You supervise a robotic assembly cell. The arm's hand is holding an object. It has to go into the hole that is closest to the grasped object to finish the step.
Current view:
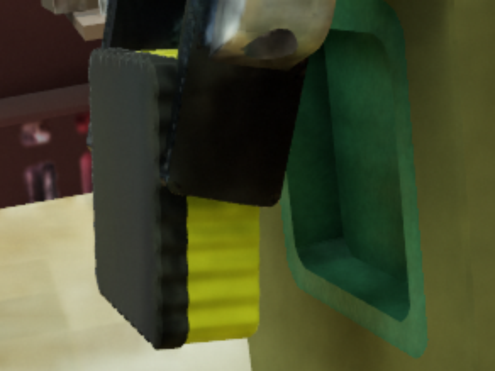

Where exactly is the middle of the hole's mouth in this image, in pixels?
(335, 165)
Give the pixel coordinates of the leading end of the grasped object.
(216, 184)
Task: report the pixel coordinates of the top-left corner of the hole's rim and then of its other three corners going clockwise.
(269, 22), (387, 34), (412, 328), (296, 263)
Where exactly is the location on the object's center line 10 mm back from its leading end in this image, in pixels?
(167, 188)
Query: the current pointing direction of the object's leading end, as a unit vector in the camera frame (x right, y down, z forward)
[0.97, -0.09, 0.24]
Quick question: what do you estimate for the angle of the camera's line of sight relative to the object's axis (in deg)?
72
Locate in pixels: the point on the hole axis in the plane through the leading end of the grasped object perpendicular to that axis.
(229, 187)
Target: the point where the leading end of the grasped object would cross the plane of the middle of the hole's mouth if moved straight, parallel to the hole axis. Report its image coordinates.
(320, 163)
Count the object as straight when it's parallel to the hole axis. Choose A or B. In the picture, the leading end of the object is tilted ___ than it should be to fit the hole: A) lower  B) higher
A
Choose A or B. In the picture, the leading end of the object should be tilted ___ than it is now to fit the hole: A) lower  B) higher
B
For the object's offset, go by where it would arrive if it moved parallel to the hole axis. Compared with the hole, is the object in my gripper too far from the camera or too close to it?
It's too far from the camera.
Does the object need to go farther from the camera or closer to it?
Closer to the camera, by 7.4 mm.
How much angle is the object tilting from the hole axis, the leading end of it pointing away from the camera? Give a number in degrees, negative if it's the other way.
1
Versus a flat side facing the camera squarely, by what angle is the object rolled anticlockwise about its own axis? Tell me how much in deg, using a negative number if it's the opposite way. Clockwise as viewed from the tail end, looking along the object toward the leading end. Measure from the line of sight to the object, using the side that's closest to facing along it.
-9
